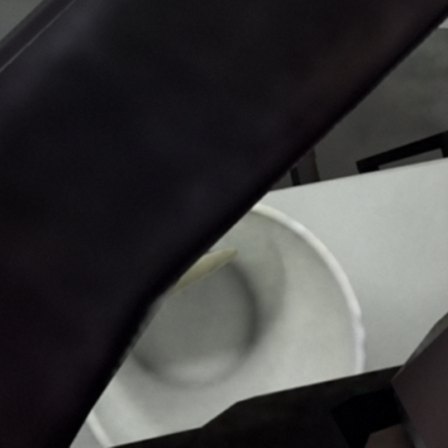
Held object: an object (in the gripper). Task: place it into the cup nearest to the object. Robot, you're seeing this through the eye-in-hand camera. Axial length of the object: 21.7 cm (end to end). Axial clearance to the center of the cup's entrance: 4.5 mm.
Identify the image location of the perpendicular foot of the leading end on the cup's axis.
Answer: [223, 349]
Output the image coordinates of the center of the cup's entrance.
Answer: [221, 347]
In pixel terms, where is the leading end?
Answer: [233, 251]
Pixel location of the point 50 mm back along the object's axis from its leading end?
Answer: [184, 287]
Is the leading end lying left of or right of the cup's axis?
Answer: right
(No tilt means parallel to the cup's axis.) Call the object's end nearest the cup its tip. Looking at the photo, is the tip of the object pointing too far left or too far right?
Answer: It's pointing too far right.
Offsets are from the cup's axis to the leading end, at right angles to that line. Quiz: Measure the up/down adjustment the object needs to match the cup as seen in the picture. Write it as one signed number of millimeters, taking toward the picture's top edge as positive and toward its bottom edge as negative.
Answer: -28 mm
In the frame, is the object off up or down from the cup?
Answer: up
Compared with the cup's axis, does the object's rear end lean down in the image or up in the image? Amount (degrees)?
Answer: down, 9 deg
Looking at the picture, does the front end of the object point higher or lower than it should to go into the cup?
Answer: higher
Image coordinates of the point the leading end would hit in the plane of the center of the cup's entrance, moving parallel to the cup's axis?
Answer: [231, 251]
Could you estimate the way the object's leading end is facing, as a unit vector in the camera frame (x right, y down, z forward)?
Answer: [0.30, 0.06, 0.95]
